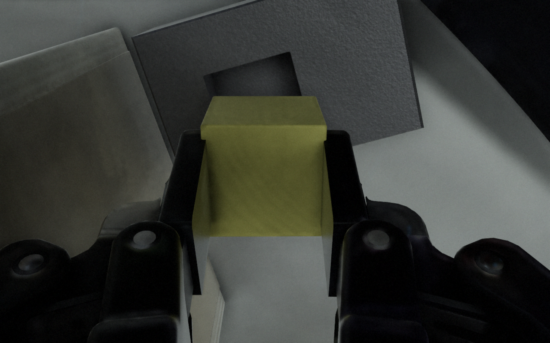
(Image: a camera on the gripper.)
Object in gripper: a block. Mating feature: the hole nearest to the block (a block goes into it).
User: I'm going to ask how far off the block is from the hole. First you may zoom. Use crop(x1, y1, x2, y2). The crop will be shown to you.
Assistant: crop(100, 0, 350, 250)
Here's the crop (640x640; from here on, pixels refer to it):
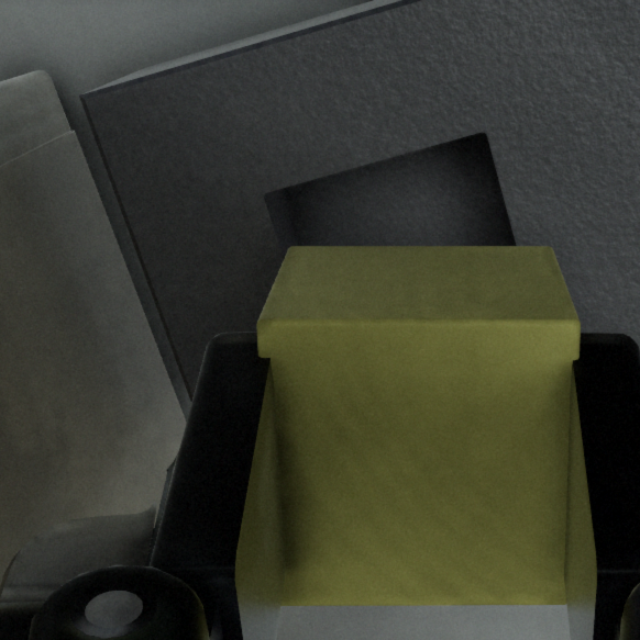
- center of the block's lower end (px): [421, 370]
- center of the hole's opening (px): [405, 272]
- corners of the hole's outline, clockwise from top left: [262, 193], [485, 130], [543, 347], [331, 404]
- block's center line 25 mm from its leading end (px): [419, 451]
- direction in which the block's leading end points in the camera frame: [-0.01, -0.37, 0.93]
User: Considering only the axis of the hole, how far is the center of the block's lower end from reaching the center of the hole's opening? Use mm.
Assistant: Hard to tell when looking along the axis: probably 27 to 47 mm. A look from the side would help.
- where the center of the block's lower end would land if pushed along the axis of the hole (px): [426, 298]
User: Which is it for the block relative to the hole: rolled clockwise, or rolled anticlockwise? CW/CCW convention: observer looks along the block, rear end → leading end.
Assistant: clockwise
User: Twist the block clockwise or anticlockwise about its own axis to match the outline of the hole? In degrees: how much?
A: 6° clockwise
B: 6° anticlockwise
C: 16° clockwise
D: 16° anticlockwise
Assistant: D
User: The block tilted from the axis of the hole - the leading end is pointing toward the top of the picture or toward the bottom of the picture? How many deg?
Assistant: up, 1°
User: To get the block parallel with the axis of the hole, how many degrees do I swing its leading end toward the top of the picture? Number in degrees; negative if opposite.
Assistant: -1
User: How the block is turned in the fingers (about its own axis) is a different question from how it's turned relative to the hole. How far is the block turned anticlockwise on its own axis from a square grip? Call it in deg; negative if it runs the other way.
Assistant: 0
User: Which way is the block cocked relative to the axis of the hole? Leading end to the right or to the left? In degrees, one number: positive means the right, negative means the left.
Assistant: -1
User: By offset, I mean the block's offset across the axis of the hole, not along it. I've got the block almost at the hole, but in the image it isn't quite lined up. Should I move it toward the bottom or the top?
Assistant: top
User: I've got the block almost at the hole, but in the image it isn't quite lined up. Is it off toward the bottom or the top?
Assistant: bottom
